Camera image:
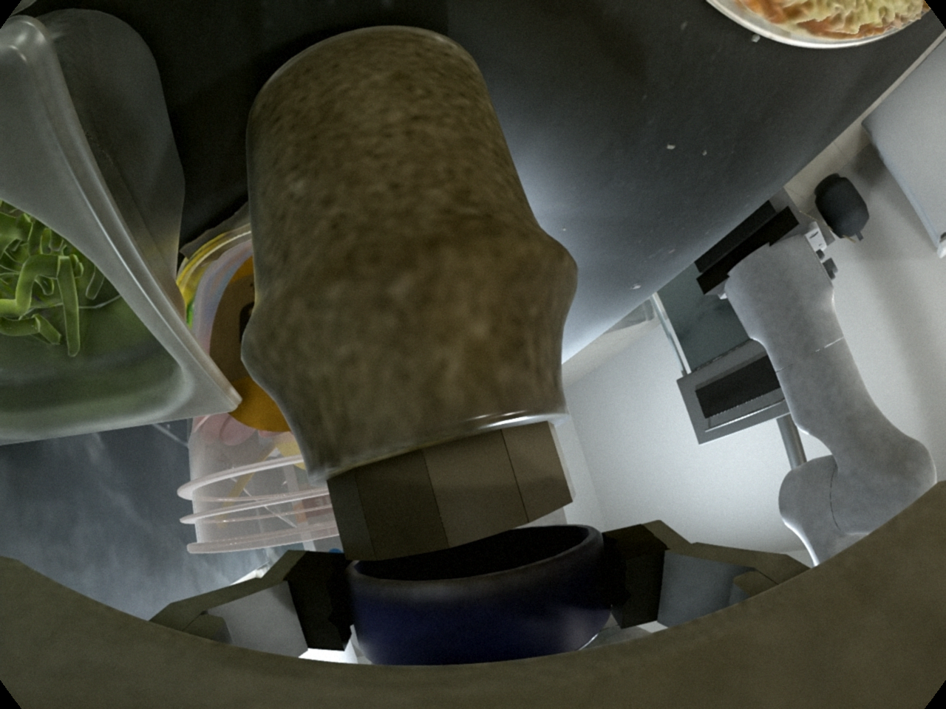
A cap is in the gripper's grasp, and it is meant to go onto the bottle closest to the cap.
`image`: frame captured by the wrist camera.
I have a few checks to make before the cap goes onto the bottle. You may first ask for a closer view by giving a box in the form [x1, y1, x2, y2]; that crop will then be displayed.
[240, 259, 690, 709]
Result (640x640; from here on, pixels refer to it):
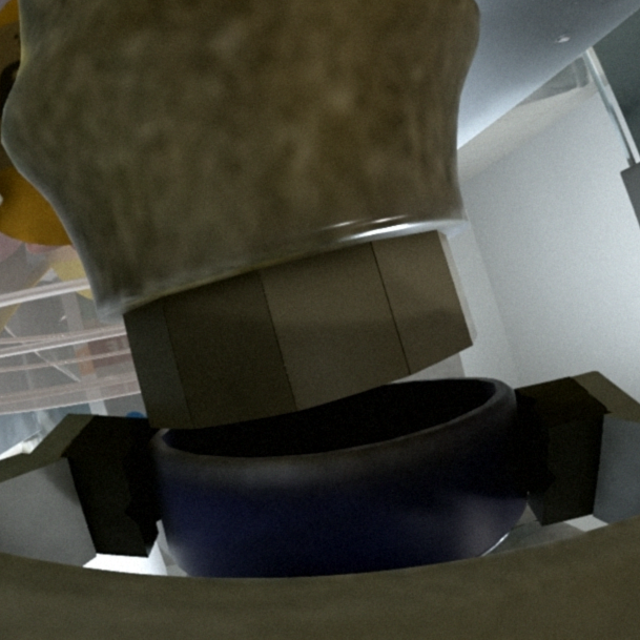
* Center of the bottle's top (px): (316, 383)
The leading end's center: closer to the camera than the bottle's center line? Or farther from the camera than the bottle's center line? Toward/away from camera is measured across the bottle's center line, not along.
Farther
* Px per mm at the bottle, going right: 6.6
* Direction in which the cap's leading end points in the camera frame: [-0.15, -0.94, 0.31]
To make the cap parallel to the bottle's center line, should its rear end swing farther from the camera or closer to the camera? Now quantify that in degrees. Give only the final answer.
1° closer
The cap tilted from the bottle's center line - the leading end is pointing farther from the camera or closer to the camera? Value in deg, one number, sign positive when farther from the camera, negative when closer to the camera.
-1
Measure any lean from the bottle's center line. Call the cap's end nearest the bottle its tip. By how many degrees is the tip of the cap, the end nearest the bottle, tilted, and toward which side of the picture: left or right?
7° to the right
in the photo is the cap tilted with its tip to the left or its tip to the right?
right
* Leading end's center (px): (329, 413)
